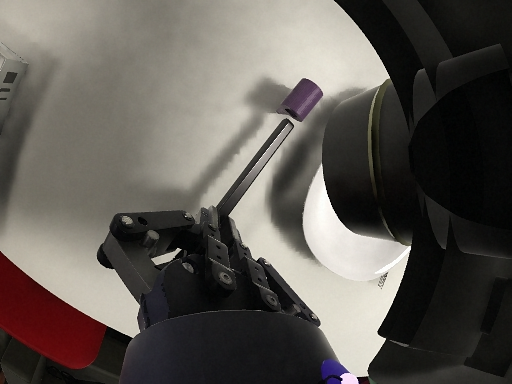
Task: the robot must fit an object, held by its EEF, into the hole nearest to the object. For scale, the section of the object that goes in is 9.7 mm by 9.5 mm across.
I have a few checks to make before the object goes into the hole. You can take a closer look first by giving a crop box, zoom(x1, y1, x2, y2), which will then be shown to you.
zoom(230, 70, 330, 170)
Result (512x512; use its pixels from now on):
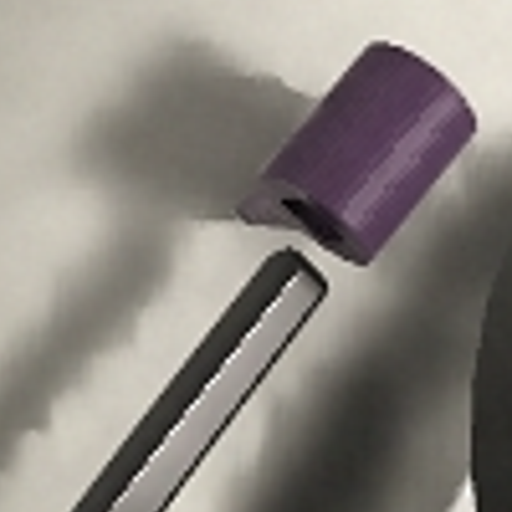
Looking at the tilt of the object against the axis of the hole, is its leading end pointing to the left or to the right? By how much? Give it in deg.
1° left
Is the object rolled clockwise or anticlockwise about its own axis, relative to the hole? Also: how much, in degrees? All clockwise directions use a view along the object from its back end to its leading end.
Unclear from this view: probably between 44° clockwise and 3° clockwise. I'd look again from closer, or from another side.
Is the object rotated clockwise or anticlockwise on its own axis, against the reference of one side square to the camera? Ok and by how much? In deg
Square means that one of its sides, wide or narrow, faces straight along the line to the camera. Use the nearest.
Hard to tell from this view: somewhere between 49° clockwise and 8° clockwise. A closer look or another angle would help.
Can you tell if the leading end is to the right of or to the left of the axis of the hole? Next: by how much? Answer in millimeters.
3.6 mm right
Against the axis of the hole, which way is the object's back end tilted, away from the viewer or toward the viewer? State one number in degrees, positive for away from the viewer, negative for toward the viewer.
-3
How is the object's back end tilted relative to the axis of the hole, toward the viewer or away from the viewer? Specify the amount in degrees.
3° toward
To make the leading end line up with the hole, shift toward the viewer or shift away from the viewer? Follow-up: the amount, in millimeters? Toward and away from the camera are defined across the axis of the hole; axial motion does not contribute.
Can't tell exactly from this view: somewhere between 11.0 mm toward and 3.0 mm away. I'd look again from closer, or from another side.
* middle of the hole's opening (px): (312, 220)
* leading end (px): (307, 262)
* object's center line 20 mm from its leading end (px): (234, 356)
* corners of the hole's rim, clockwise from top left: (276, 199), (301, 197), (350, 243), (323, 242)
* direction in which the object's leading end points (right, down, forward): [0.61, -0.79, -0.06]
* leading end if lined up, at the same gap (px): (296, 240)
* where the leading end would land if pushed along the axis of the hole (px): (322, 243)
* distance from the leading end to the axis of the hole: 8.6 mm
